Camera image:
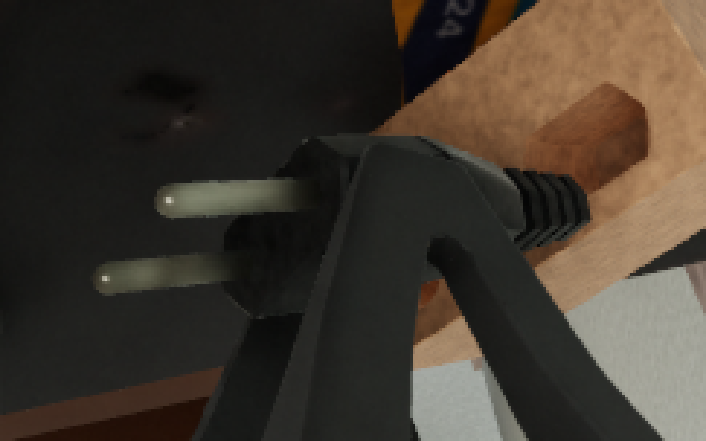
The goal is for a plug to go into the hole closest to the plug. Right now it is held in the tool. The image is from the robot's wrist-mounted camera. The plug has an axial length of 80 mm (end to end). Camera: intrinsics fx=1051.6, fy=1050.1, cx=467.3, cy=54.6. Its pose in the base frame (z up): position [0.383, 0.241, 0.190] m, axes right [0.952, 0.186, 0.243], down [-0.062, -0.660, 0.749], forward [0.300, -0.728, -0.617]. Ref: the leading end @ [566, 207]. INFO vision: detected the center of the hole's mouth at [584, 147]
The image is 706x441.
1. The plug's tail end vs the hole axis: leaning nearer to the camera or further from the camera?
Further
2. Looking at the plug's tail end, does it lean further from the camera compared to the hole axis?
Yes
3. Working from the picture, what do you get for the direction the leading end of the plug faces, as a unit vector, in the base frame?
[0.89, -0.40, -0.21]
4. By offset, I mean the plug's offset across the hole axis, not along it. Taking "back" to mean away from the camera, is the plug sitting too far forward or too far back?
too far back
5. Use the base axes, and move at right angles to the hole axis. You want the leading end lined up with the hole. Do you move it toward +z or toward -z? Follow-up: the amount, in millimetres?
-z, 7.2 mm
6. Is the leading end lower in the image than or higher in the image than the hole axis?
Lower
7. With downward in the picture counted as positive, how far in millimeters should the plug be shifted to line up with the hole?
-10.5 mm
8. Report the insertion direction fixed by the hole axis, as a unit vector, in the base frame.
[0.77, -0.57, -0.28]
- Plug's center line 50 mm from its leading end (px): [330, 226]
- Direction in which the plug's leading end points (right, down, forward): [0.72, 0.05, 0.69]
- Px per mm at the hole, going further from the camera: 5.2
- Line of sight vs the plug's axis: 41°
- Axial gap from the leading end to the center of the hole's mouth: 1.6 mm
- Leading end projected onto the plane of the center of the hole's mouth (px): [571, 207]
